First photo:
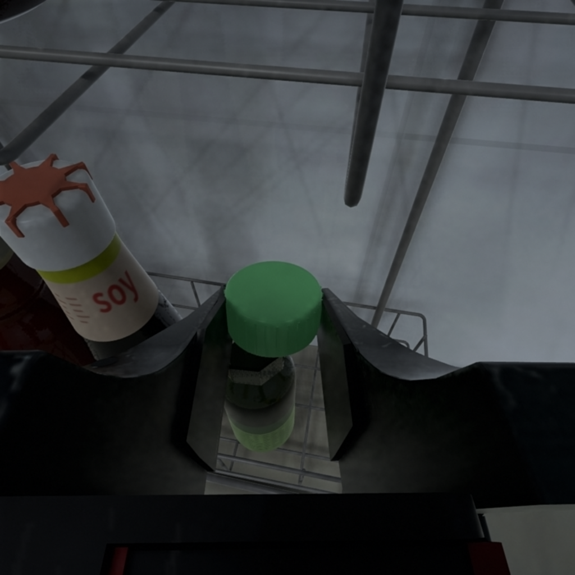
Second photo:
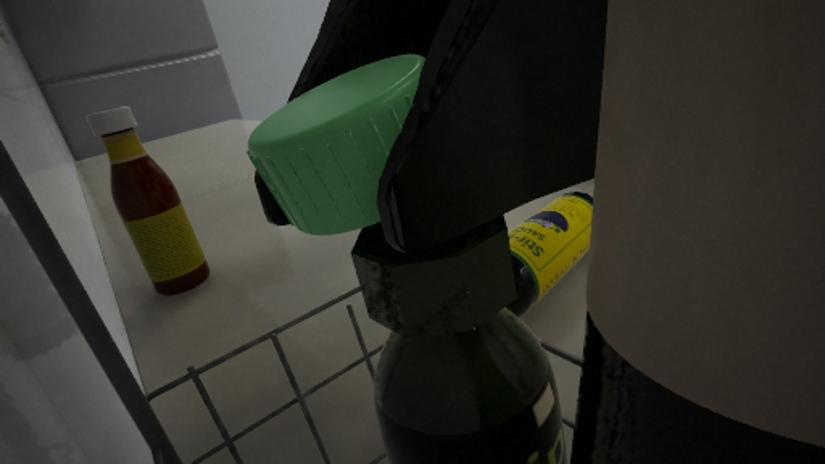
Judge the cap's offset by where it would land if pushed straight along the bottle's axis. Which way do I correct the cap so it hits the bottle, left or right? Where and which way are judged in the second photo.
right
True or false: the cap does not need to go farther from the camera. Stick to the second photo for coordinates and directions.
True
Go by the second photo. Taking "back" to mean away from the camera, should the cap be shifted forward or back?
forward
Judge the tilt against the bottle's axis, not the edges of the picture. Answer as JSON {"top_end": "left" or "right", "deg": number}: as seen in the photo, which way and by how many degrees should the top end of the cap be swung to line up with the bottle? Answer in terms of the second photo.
{"top_end": "right", "deg": 11.6}
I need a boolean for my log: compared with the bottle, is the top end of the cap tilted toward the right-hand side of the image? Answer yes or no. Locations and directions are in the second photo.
no
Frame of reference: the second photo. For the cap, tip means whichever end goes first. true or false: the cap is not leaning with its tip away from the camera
false
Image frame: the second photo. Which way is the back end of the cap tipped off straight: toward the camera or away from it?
The back end is tipped toward the camera.
